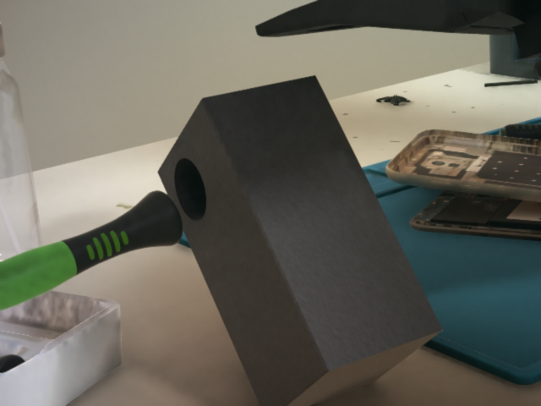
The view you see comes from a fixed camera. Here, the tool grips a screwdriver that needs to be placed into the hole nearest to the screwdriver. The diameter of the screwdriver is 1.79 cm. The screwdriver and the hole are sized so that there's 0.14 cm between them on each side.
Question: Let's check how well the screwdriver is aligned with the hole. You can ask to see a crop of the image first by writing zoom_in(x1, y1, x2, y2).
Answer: zoom_in(0, 50, 300, 350)
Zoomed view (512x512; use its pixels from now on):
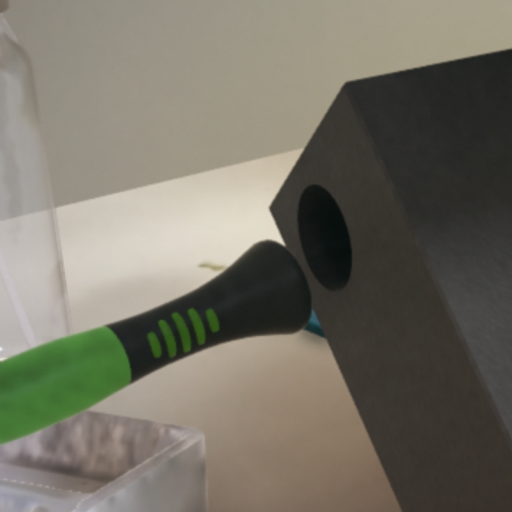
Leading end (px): (290, 281)
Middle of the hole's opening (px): (324, 238)
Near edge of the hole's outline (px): (348, 231)
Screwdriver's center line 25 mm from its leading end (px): (173, 330)
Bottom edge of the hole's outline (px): (337, 291)
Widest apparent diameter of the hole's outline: 110 px
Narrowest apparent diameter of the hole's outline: 49 px

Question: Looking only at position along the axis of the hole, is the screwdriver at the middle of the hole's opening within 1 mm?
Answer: No
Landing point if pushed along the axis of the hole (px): (341, 268)

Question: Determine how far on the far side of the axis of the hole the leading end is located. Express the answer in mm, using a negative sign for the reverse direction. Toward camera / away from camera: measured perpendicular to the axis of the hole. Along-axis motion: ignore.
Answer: -3.8

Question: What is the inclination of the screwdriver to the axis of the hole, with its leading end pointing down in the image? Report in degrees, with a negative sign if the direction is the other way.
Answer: -8

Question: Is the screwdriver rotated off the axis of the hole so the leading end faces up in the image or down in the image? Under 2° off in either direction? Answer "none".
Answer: Up

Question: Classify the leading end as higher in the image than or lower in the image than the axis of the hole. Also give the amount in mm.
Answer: 6.3 mm lower

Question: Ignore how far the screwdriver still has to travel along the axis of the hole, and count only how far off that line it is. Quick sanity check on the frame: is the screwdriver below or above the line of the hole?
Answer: Below

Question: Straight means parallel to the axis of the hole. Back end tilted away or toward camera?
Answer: toward

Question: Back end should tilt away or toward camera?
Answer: away
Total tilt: 8°
